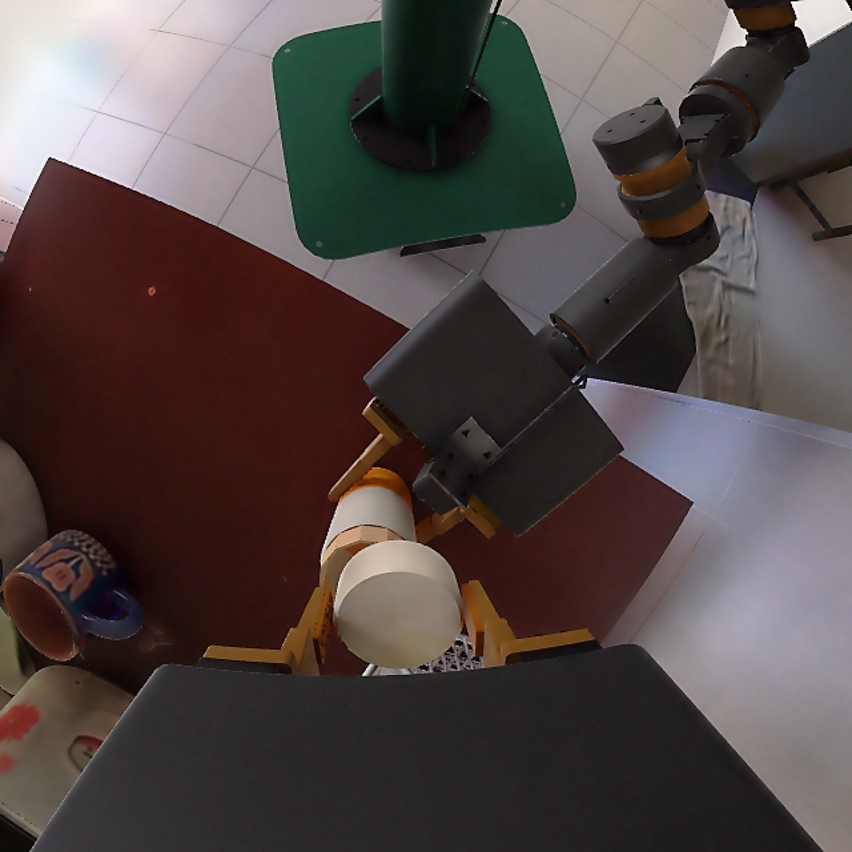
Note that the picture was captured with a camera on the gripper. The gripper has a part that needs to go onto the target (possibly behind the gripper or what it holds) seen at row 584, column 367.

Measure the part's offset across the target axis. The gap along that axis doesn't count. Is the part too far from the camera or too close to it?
Too close to the camera, by 7.8 mm.
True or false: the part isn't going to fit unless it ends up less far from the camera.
False
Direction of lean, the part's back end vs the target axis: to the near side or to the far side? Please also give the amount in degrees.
0°
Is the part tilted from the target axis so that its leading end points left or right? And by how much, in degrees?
0°
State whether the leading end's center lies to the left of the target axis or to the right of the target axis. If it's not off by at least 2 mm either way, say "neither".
Right
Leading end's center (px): [397, 593]
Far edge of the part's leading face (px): [395, 639]
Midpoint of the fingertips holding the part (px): [397, 599]
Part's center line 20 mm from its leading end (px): [398, 619]
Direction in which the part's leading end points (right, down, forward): [-0.07, -0.18, 0.98]
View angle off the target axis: 31°
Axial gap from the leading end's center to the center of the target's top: 0.0194 m
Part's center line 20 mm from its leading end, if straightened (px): [398, 619]
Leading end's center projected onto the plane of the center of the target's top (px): [397, 571]
